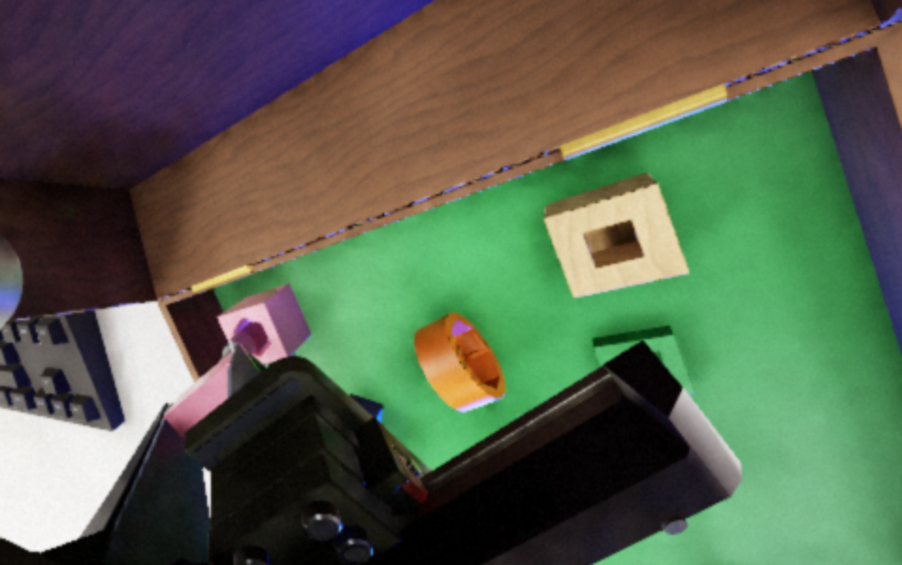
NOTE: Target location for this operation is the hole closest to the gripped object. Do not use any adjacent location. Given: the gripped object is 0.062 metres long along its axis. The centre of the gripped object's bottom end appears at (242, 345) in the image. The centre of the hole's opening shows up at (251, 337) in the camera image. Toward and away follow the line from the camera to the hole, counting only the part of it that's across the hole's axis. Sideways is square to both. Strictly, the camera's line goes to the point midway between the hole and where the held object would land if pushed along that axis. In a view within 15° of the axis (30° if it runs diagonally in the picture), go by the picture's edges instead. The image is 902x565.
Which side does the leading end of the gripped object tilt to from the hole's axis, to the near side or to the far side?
far side
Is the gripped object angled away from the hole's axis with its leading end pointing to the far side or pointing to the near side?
far side
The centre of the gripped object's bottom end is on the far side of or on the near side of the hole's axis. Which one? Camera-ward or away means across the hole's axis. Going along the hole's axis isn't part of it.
far side
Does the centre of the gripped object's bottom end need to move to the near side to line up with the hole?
yes
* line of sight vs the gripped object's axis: 20°
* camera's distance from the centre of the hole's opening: 21.8 cm
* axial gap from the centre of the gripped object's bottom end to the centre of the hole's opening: 3.0 mm
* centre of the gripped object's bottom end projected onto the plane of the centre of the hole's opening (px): (245, 342)
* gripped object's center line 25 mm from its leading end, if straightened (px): (211, 371)
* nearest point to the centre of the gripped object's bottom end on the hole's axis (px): (248, 340)
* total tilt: 21°
